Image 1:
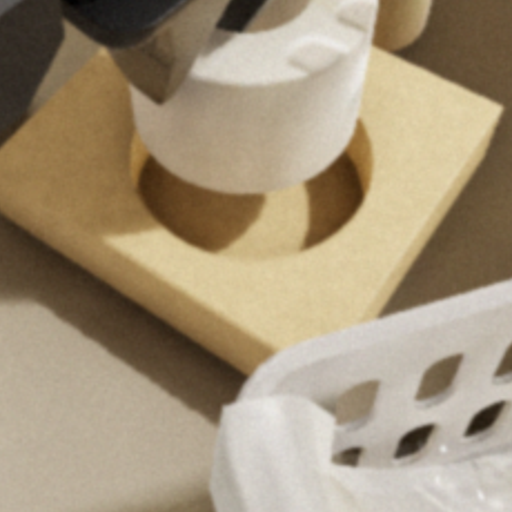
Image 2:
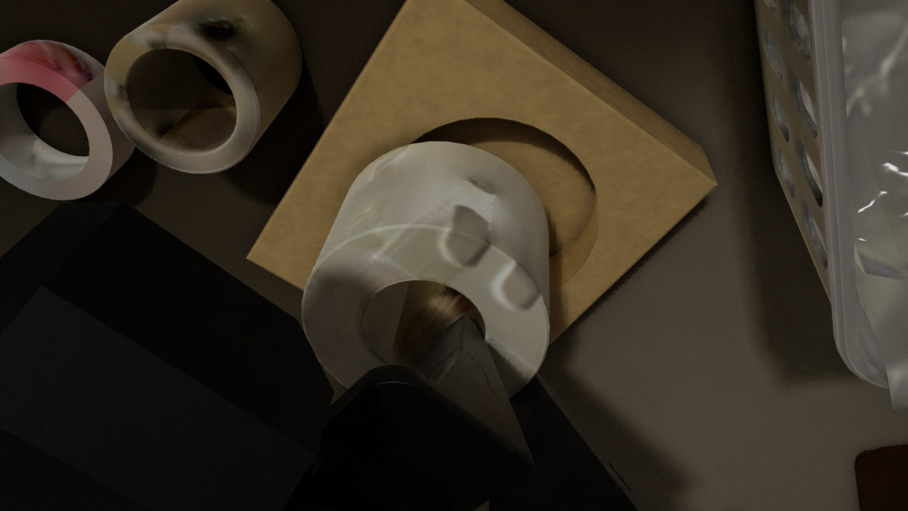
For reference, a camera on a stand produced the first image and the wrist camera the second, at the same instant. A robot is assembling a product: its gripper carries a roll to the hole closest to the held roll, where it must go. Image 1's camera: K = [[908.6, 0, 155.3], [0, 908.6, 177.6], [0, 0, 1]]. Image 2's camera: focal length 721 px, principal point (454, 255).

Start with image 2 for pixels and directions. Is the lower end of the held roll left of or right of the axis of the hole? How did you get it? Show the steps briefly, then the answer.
Leading end at (443, 236), hole at (487, 220)
Gap along the axis ≈ 7.1 mm
Pushed straight in, it lands at (446, 223)
Its miss has a component of 40.5 px left
Scale that way ≈ 3.4 px/mm
Offset = 40.5 / 3.4 = 11.9 mm
=> Left
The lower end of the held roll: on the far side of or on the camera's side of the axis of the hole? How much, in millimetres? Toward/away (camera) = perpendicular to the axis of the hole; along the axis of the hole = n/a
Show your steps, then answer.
Image 2: leading end at (443, 236), hole at (487, 220)
Image 1: leading end at (244, 101), hole at (250, 154)
Let g be the gap along the axis, d the offset away from image 2's camera, and s the offset to the right in image 2
s ≈ -11.9 mm
In image 2 it looks 5.8 mm out along the axis: 0.52 g + 0.85 d + 0.05 s = 5.8
In image 1 it looks -2.3 mm across the axis (right is positive): -1.0 d - 0.07 s = -2.3
Solving: g = 7.2 mm, d = 3.1 mm
=> 3.1 mm to the far side
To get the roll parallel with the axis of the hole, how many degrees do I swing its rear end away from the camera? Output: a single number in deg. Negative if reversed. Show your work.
If it were straight, the roll would be seen about 33° from end-on
It's seen about 34° from end-on
Its rear end leans 34 - 33 = 1° away from the camera, so its leading end points towards the camera
=> -1
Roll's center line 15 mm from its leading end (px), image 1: (245, 64)
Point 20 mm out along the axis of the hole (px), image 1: (252, 106)
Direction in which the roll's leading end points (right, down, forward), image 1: [0.07, 0.57, 0.82]
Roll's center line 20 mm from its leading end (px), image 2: (435, 277)
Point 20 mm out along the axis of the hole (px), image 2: (483, 259)
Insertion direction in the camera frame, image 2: [0.09, -0.56, 0.82]
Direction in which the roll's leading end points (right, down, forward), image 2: [0.10, -0.56, 0.82]
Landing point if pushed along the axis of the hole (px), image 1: (243, 118)
